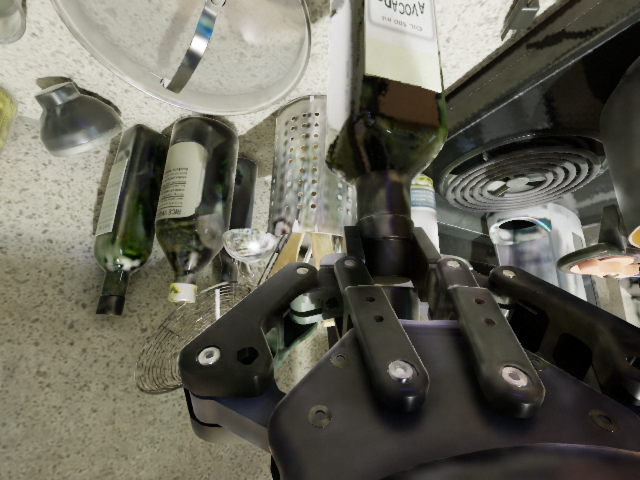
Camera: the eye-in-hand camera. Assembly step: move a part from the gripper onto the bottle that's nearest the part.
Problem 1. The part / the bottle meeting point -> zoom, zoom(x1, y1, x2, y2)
zoom(330, 240, 430, 340)
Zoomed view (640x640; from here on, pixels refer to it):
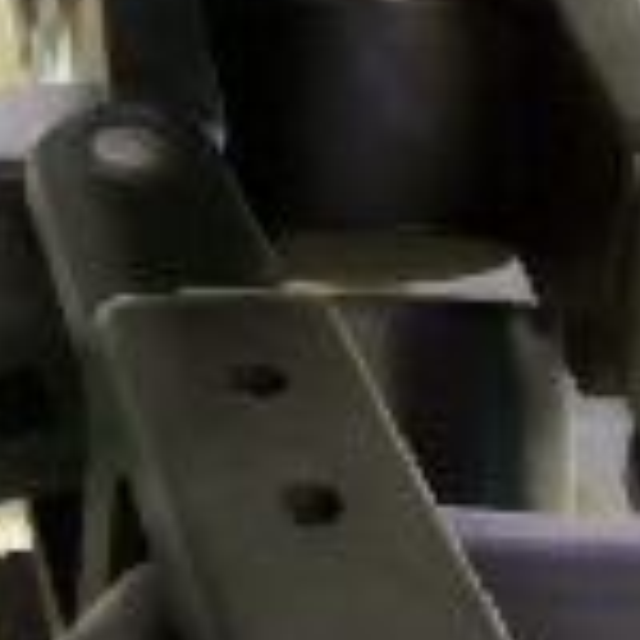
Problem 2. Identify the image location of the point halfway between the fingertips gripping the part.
(322, 15)
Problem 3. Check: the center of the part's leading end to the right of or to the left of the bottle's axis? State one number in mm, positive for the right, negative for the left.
-0.2
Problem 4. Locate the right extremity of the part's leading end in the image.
(564, 312)
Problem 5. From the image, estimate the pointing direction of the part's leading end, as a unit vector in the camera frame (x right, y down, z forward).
[0.02, -0.97, 0.23]
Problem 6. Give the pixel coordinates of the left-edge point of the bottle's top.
(195, 261)
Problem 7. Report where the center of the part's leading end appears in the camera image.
(356, 310)
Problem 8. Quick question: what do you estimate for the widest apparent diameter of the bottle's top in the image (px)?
322 px
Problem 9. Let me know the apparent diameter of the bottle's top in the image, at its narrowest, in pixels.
59 px
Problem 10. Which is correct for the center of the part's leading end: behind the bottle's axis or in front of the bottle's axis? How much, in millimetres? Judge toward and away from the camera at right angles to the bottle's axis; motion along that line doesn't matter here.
Unclear from this view: probably between 8.0 mm in front and 3.0 mm behind. I'd look again from closer, or from another side.
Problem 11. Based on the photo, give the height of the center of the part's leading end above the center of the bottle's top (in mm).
4.6 mm
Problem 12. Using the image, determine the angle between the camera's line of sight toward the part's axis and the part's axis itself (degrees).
85°
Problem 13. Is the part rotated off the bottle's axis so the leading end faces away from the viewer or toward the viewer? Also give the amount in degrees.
Toward, 4°
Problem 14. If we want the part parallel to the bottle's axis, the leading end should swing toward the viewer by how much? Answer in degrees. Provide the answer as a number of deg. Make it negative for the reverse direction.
-4
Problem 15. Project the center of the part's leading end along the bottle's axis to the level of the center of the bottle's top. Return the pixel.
(354, 249)
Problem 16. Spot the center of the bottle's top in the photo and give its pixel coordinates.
(357, 260)
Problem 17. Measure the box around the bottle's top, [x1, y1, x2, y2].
[198, 228, 521, 287]
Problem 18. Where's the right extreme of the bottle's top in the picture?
(524, 259)
